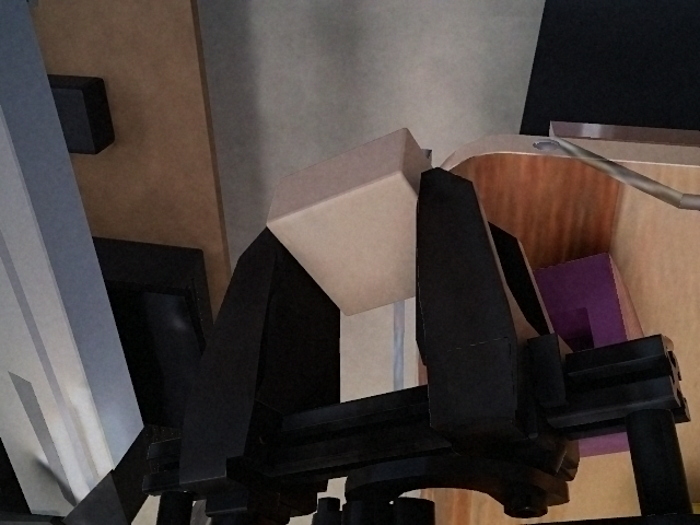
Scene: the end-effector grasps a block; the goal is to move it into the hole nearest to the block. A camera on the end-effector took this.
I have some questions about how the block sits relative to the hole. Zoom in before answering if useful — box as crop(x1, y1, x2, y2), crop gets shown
crop(240, 70, 660, 490)
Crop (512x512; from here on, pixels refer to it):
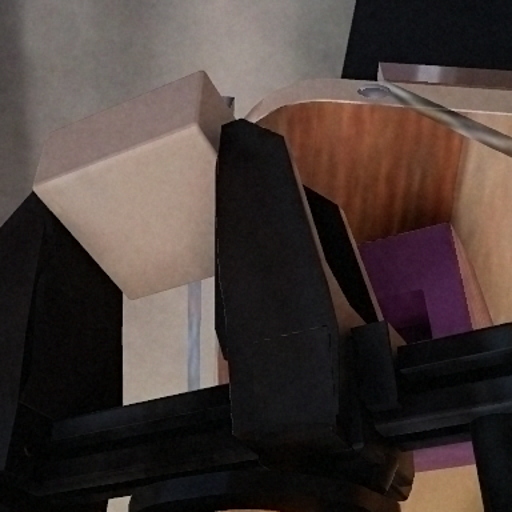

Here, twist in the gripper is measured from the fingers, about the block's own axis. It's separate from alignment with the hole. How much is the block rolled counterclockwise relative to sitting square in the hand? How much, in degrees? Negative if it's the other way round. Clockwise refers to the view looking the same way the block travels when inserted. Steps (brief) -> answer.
Across its leading end, its midline runs from x=135, y=273 to x=287, y=226
Square in the fingers, that would run from x=135, y=272 to x=287, y=227
So it's rolled about 1° counterclockwise
So: 1

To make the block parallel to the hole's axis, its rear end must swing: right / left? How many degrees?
right, 4 degrees

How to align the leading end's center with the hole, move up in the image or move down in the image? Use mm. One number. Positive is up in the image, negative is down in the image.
-8.4

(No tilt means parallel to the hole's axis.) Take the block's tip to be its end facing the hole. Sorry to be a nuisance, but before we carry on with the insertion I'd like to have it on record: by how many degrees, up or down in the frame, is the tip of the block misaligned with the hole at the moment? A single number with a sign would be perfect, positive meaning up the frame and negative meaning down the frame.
-17°
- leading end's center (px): x=208, y=250
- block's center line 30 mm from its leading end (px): x=116, y=132
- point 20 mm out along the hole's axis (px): x=315, y=307
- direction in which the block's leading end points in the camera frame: [0.52, 0.62, 0.58]
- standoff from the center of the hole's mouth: 34.3 mm
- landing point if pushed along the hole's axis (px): x=279, y=314
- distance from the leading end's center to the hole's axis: 16.2 mm
